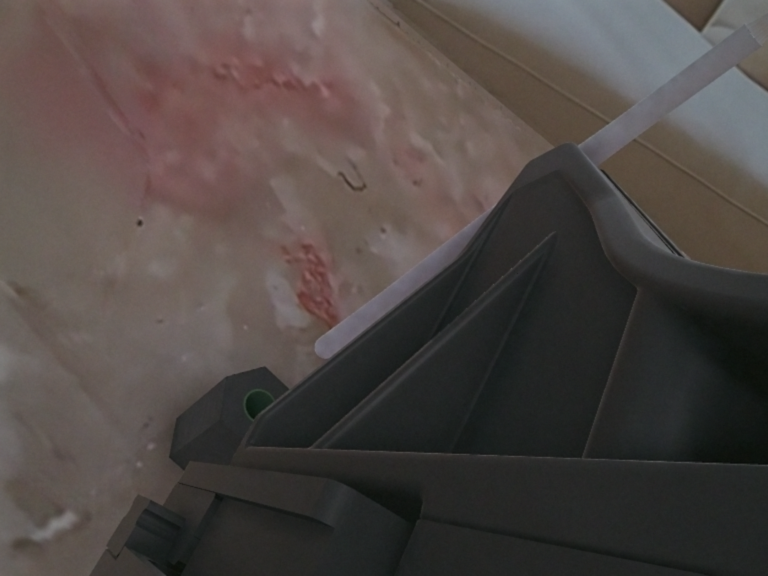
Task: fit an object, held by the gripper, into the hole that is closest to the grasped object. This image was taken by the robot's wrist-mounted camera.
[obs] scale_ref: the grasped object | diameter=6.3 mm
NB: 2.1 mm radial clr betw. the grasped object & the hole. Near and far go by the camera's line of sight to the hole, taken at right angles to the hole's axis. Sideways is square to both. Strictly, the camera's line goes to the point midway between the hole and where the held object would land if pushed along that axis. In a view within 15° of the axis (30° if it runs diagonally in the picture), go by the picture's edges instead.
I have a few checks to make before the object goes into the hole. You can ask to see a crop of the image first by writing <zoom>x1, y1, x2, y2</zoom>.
<zoom>200, 220, 440, 460</zoom>
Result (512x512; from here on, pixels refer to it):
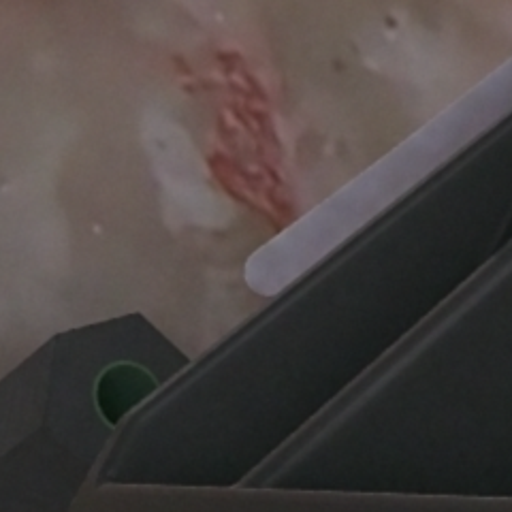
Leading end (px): (256, 280)
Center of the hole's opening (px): (129, 397)
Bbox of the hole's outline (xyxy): [96, 364, 160, 431]
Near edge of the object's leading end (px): (243, 289)
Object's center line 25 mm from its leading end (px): (365, 200)
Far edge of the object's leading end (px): (269, 271)
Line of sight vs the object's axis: 40 degrees
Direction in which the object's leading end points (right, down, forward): [-0.59, 0.44, 0.68]
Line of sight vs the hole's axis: 32 degrees
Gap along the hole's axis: 41.6 mm
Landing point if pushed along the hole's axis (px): (116, 383)
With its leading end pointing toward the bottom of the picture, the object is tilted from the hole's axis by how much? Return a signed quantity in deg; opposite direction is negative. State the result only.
0
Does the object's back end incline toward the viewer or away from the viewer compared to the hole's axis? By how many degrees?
1 degree away
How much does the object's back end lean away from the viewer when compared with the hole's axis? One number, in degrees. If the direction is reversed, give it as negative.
1
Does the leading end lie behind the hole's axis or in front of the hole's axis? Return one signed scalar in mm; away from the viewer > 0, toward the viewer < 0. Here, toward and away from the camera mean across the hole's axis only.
-0.4
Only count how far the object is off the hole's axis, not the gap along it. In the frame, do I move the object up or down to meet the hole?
down
